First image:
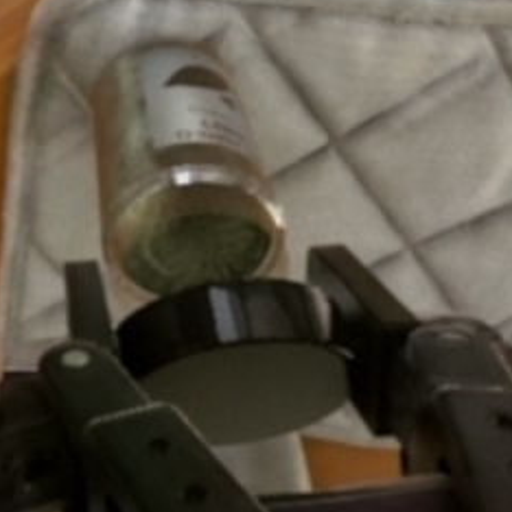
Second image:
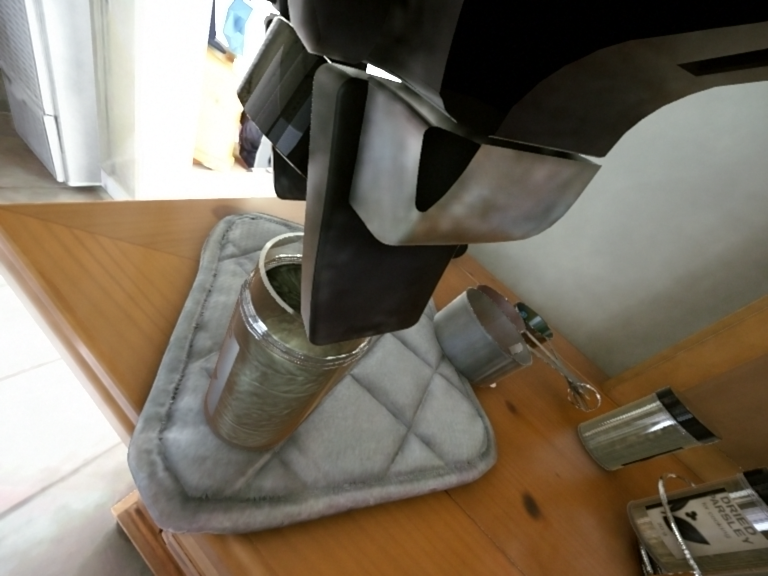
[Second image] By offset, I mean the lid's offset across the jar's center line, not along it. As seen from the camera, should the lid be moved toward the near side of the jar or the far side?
far
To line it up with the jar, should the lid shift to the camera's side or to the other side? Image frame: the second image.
the other side
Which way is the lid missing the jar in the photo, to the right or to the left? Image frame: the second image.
It's missing it to the left.
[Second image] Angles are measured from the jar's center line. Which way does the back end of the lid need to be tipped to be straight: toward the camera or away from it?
The back end needs to be tipped toward the camera.
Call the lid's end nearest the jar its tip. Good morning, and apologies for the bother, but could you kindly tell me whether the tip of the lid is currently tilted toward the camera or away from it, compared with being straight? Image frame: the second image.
Toward
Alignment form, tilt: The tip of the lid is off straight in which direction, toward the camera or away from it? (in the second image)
The tip is off straight by 11° toward the camera.
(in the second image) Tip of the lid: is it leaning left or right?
Left.
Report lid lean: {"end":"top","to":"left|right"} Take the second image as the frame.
{"end":"top","to":"right"}
